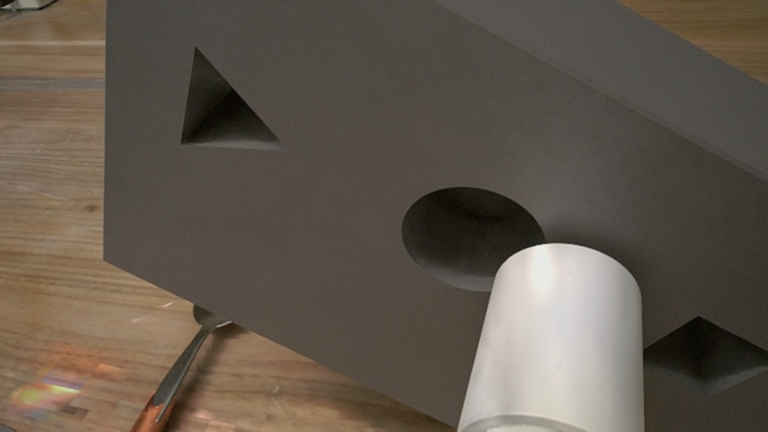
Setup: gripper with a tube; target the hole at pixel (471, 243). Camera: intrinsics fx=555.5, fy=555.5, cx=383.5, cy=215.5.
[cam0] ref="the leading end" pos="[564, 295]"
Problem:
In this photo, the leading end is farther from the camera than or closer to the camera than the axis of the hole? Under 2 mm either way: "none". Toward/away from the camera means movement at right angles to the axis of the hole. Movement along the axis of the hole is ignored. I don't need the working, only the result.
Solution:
farther

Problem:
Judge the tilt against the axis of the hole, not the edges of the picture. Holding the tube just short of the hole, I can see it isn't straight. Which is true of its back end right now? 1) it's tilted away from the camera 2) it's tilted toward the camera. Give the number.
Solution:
2

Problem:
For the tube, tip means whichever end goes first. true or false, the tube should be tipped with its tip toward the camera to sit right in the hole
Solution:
true

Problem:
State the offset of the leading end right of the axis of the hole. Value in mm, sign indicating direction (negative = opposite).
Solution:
23.5

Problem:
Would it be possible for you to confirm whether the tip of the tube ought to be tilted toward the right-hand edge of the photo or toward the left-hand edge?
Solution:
It ought to be tilted toward the left-hand edge.

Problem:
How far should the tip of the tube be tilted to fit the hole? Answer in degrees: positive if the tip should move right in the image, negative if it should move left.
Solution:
-2.6°

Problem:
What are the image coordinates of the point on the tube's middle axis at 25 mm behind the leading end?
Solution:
[554, 382]

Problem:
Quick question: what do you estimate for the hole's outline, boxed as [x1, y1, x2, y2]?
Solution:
[401, 186, 546, 291]

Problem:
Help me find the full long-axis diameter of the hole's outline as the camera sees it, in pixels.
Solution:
146 px

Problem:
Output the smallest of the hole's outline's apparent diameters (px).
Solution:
101 px

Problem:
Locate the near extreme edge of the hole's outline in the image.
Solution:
[474, 187]

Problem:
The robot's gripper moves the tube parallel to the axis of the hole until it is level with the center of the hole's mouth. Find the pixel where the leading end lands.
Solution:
[565, 280]
